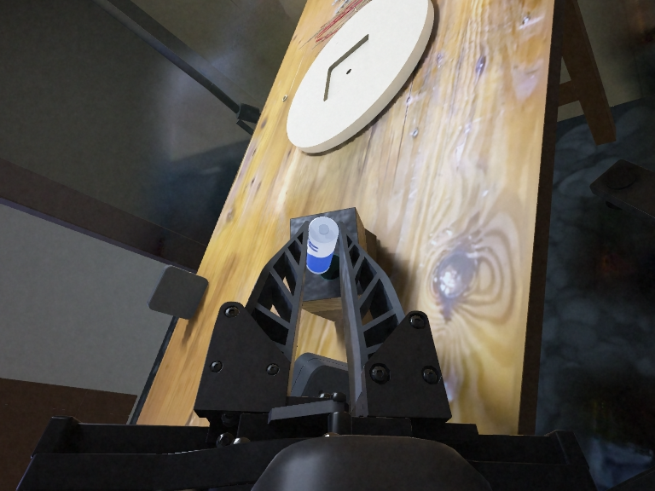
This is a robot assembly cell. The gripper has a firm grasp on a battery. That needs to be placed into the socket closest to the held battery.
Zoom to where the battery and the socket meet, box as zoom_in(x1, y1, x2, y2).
zoom_in(250, 180, 370, 300)
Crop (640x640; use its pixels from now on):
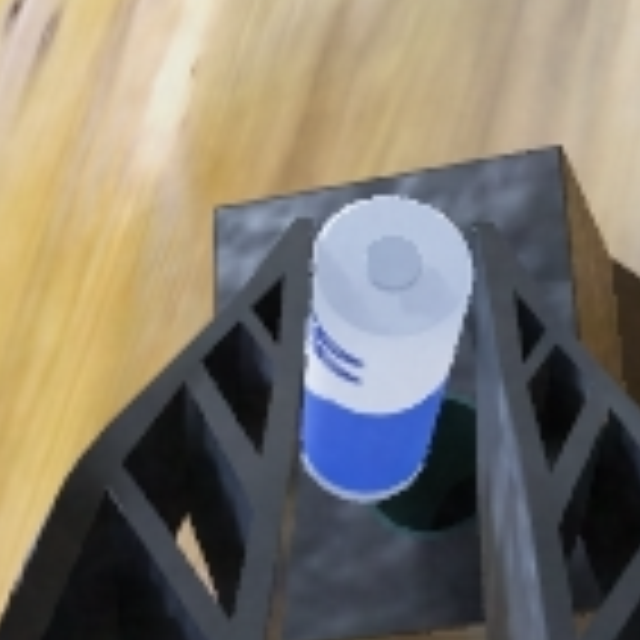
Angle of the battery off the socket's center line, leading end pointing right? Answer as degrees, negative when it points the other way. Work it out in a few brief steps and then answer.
Leading end at (363, 442)
30 mm back along its center line: (379, 345)
If it were straight, that would be at (272, 352)
The difference has a component of 101.2 px right
At about 9.84 px/mm, that's 101.2 / 9.84 = 10.3 mm
Its rear end leans asin(10.3 / 30) = 20° that way, so its leading end points left
Answer: -20
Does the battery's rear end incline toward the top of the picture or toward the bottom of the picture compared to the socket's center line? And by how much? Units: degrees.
1° up
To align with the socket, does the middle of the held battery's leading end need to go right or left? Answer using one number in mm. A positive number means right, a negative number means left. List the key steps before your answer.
Leading end at (363, 442), socket at (431, 463)
Gap along the axis ≈ 6.3 mm
Pushed straight in, it lands at (379, 458)
Its miss has a component of 52.3 px left
Scale that way ≈ 8.38 px/mm
Offset = 52.3 / 8.38 = 6.2 mm
Answer: +6.2
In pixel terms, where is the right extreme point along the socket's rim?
(499, 458)
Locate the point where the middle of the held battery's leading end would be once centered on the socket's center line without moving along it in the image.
(416, 448)
